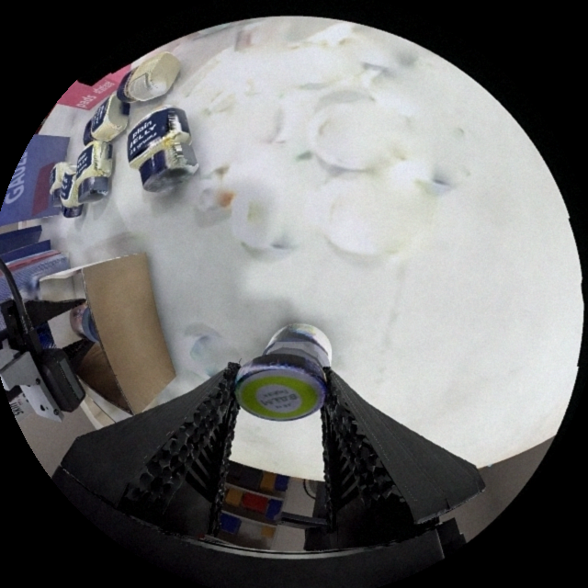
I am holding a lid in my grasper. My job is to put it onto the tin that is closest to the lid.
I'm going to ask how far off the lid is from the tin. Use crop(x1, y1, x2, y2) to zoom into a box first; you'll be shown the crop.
crop(190, 310, 370, 490)
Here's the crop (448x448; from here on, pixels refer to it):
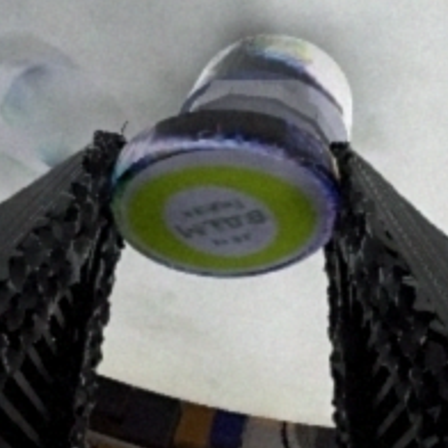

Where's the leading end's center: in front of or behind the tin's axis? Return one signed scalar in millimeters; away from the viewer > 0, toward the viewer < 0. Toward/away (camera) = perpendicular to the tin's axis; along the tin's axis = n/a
-5.8

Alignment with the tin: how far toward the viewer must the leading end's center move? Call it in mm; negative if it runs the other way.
-5.8

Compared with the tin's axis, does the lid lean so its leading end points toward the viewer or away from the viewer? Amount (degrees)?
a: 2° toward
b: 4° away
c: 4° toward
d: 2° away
c

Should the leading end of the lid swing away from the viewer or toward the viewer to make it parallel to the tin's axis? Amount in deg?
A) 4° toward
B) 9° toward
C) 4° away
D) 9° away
C

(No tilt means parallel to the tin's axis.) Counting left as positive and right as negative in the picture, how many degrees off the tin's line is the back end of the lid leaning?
-12°

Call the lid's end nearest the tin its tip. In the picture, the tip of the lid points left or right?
left

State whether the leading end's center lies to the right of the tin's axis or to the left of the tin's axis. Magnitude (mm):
Left, 3.5 mm
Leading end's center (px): [224, 192]
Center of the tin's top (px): [253, 163]
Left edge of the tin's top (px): [174, 136]
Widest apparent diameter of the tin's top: 164 px
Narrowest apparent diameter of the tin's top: 122 px
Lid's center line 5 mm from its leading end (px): [223, 213]
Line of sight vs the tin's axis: 41°
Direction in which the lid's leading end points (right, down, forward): [0.00, -0.42, 0.91]
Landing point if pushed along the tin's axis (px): [244, 138]
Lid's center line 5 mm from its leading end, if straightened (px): [217, 211]
